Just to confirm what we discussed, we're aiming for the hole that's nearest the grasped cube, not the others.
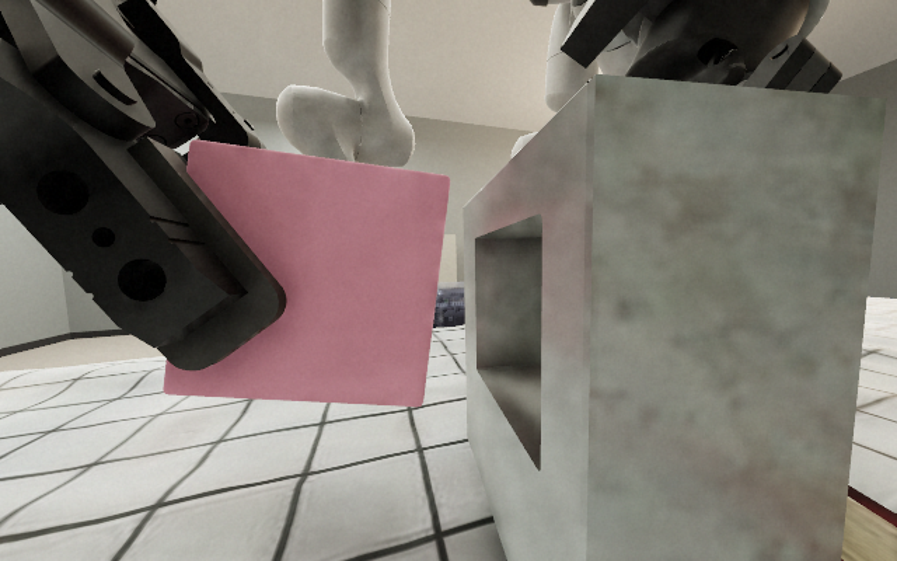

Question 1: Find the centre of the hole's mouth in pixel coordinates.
(497, 319)
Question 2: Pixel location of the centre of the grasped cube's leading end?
(431, 286)
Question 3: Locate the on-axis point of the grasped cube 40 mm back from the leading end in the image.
(293, 270)
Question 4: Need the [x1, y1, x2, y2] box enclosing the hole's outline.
[474, 212, 542, 475]
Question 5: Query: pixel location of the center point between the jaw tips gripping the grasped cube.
(291, 302)
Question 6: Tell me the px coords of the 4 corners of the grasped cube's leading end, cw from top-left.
(452, 174), (423, 410), (420, 345), (435, 221)
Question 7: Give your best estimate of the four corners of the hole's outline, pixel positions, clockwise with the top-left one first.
(474, 237), (542, 212), (541, 475), (476, 370)
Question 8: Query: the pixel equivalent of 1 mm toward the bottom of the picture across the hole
3.4
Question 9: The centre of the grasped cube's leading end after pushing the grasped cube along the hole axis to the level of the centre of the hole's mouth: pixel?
(490, 284)
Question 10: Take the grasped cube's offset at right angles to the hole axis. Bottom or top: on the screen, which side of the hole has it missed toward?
top
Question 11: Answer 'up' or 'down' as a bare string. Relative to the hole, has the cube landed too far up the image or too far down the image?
up
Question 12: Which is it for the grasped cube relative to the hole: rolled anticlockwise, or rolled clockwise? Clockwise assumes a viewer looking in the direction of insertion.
anticlockwise
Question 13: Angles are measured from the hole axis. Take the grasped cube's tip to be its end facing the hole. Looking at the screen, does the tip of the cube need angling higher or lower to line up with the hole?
Higher
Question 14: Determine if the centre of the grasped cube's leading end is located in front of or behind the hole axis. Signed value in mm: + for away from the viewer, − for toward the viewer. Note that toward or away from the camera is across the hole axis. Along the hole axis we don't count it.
4.6
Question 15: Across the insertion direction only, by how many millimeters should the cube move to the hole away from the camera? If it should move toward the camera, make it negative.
-4.6 mm
